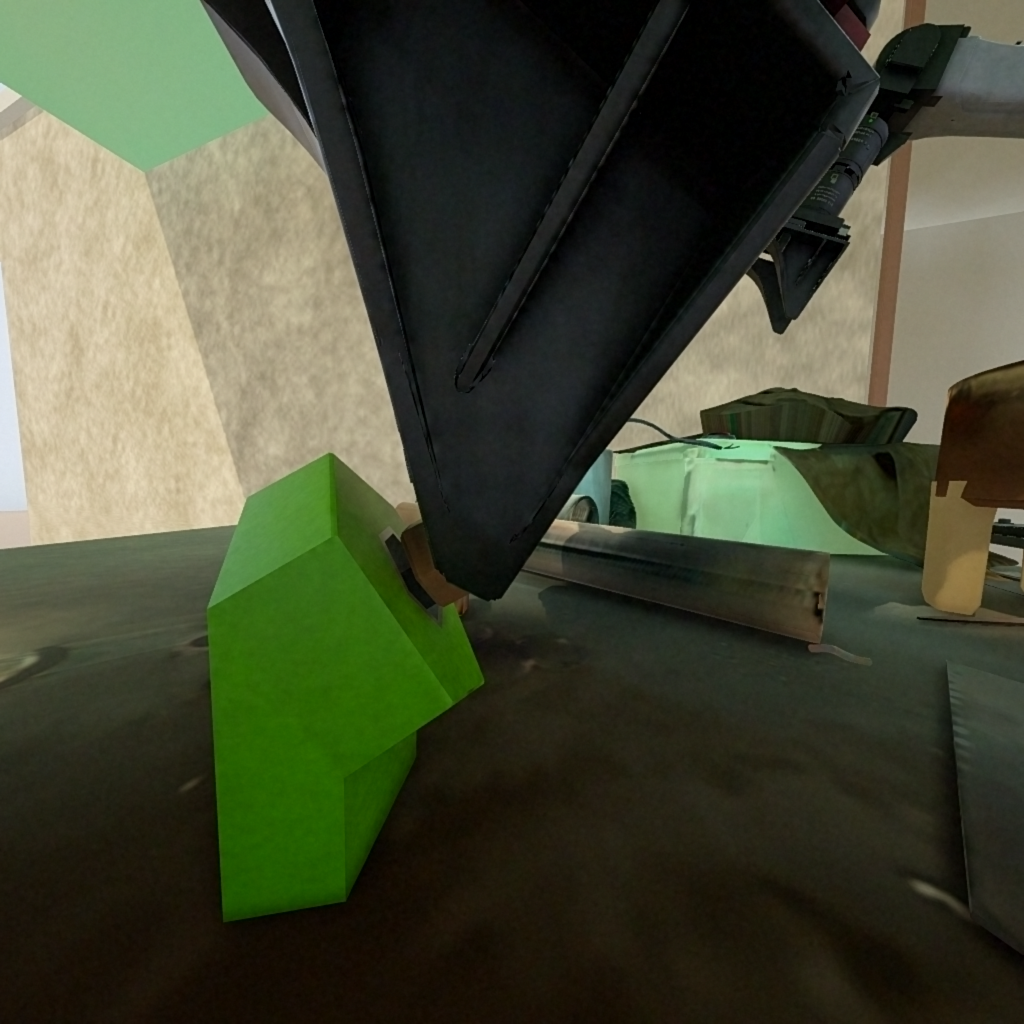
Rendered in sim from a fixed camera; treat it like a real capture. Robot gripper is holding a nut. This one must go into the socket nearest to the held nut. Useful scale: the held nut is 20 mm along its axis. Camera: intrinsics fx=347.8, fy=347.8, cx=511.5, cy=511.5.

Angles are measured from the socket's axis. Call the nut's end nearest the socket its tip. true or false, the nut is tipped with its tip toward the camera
false
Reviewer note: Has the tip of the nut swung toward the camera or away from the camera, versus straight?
The tip has swung 3° away from the camera.
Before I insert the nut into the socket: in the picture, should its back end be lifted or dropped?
Lifted
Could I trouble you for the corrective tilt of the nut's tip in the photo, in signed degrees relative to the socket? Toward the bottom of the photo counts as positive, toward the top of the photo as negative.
+4°
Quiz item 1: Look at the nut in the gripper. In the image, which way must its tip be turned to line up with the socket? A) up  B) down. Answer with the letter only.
B
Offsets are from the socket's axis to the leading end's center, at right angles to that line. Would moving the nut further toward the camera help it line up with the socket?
No
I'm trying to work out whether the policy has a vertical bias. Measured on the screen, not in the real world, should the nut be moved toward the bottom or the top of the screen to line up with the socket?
Bottom
